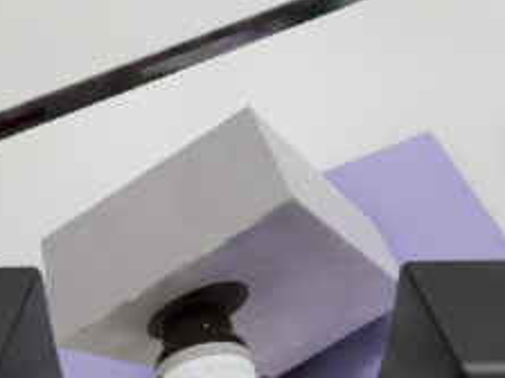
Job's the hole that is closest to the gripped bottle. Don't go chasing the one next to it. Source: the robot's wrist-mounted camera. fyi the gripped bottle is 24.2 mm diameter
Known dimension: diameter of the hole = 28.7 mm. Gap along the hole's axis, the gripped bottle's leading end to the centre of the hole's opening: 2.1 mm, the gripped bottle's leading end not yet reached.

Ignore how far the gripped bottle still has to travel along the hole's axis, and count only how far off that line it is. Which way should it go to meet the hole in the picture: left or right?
Right
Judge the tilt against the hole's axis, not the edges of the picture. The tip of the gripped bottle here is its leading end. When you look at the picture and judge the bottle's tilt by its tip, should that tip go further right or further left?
The tip should go further left.
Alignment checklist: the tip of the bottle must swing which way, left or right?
left
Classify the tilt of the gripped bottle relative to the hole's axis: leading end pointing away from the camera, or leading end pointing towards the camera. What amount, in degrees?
Away, 7°
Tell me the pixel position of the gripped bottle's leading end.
[195, 321]
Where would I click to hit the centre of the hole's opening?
[198, 311]
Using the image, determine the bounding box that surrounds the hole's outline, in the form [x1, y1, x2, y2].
[146, 281, 249, 339]
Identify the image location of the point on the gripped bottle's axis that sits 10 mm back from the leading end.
[202, 364]
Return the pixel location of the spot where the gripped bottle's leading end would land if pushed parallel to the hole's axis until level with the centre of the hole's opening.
[193, 313]
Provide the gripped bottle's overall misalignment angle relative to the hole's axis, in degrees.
10°
